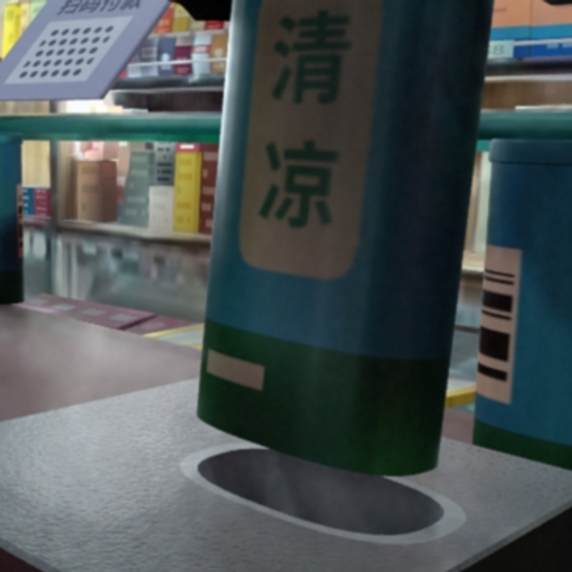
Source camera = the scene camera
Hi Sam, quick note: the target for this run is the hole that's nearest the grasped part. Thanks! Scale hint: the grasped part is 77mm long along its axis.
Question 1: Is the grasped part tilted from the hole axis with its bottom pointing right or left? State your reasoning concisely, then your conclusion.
Bottom at (310, 436)
50 mm back along its center line: (346, 86)
If it were straight, that would be at (323, 83)
The difference has a component of 23.5 px right
At about 7.32 px/mm, that's 23.5 / 7.32 = 3.2 mm
Its back end leans asin(3.2 / 50) = 4° that way, so its bottom points left
Answer: Left
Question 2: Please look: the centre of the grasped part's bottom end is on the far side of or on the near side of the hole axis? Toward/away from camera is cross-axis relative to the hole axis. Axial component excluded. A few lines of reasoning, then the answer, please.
Bottom at (310, 436), hole at (313, 486)
Gap along the axis ≈ 8.3 mm
Pushed straight in, it lands at (308, 490)
Its miss has a component of 4.0 px to the near side
Scale that way ≈ 2.42 px/mm
Offset = 4.0 / 2.42 = 1.7 mm
Answer: Near side
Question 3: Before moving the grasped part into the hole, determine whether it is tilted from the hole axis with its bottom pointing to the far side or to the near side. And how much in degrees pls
3° to the near side
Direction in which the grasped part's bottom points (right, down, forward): [-0.09, 0.99, 0.14]
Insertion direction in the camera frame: [-0.02, 0.98, 0.18]
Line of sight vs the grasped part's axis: 75°
